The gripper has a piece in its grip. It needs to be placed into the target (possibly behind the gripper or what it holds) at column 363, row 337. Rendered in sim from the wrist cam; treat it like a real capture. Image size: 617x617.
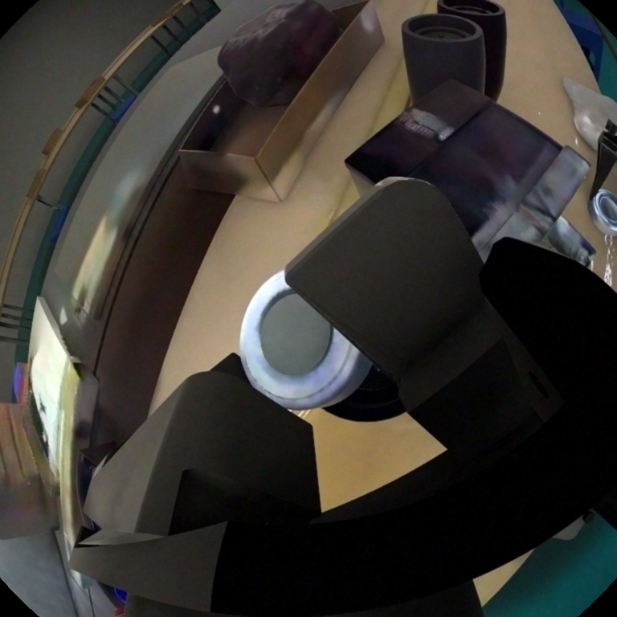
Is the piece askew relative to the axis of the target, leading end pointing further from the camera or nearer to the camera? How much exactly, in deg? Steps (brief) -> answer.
If it were straight, the piece would be seen about 22° from end-on
It's seen about 31° from end-on
Its rear end leans 31 - 22 = 9° further from the camera, so its leading end points nearer to the camera
Answer: 9° nearer

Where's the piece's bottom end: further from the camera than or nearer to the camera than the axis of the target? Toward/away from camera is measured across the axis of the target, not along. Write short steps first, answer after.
Leading end at (310, 338), target at (363, 337)
Gap along the axis ≈ 5.9 mm
Pushed straight in, it lands at (315, 340)
Its miss has a component of 44.7 px further from the camera
Scale that way ≈ 2.17 px/mm
Offset = 44.7 / 2.17 = 20.6 mm
Answer: Further

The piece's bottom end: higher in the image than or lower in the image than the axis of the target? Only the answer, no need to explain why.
Lower
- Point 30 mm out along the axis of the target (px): (347, 328)
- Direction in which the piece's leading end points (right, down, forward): [0.51, 0.23, 0.83]
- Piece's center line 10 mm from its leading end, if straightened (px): (301, 336)
